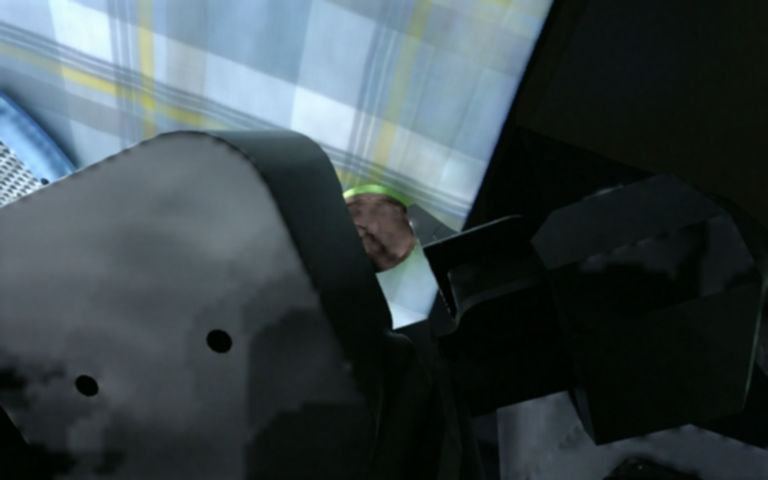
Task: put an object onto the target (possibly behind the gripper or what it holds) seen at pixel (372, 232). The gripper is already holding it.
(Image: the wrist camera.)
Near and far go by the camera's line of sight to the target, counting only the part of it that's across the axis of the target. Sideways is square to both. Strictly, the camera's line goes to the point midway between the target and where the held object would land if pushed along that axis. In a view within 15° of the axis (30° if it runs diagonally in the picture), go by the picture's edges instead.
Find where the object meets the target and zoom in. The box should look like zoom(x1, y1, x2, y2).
zoom(280, 150, 440, 310)
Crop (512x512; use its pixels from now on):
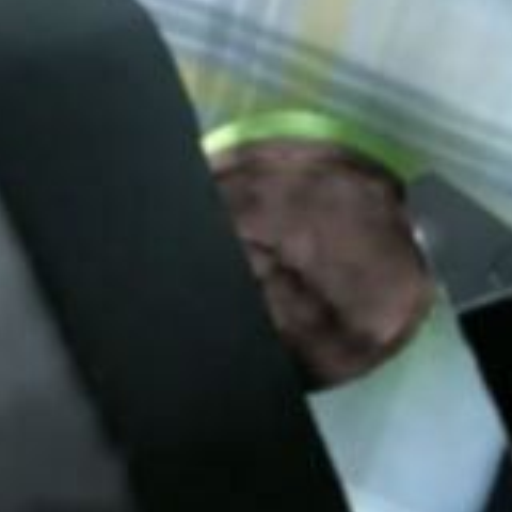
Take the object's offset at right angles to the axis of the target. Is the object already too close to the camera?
Yes
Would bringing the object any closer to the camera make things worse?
Yes
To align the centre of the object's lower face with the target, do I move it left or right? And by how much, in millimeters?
1.7 mm right
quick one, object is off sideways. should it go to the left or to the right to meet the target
to the right
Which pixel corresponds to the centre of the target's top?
[294, 264]
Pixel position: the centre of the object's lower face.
[283, 261]
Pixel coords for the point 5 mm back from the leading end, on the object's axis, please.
[282, 279]
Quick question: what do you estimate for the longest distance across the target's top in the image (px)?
293
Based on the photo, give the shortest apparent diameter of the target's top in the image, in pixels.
247
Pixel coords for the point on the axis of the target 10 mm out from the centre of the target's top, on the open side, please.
[280, 299]
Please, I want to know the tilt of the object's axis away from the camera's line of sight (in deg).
31
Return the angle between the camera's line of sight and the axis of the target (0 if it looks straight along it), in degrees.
33
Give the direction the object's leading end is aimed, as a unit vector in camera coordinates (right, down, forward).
[-0.01, -0.53, 0.85]
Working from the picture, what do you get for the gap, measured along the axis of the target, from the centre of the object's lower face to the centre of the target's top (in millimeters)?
6.2
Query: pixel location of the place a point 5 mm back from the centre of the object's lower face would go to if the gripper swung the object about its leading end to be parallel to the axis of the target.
[275, 278]
